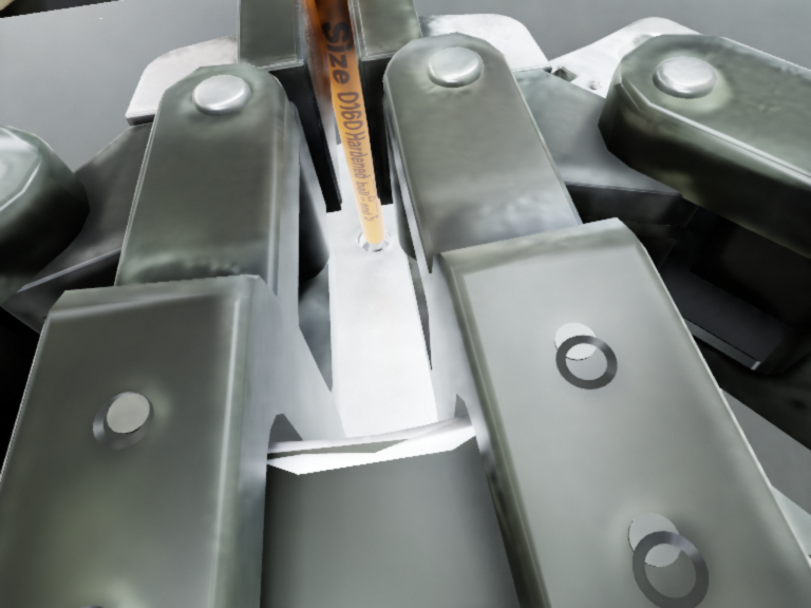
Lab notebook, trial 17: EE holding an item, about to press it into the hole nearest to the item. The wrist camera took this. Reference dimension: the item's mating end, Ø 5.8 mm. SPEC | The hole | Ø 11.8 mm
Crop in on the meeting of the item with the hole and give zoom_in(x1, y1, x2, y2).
zoom_in(310, 180, 460, 330)
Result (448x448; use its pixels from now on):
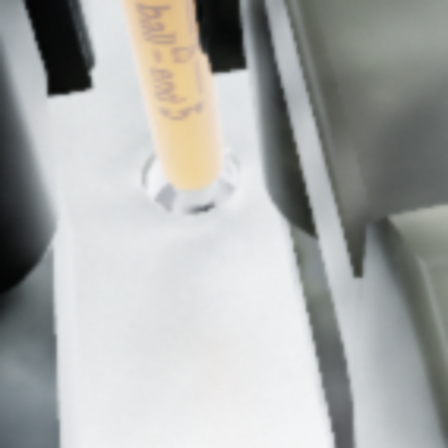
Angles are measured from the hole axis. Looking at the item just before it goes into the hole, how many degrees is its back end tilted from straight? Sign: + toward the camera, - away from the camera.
+21°
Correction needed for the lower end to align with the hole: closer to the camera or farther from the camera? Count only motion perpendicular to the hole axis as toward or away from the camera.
farther
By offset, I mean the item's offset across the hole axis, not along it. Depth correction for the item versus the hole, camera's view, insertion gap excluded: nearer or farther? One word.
farther
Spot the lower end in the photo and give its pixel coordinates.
[197, 190]
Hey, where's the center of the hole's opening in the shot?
[191, 175]
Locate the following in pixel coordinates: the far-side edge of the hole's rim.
[186, 140]
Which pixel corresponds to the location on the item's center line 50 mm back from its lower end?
[165, 19]
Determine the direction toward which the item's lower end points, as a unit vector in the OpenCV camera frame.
[0.00, 0.21, 0.98]
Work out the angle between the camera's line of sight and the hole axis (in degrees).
41°
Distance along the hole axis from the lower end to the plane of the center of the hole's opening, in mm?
6 mm
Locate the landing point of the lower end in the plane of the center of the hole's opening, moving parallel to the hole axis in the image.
[201, 218]
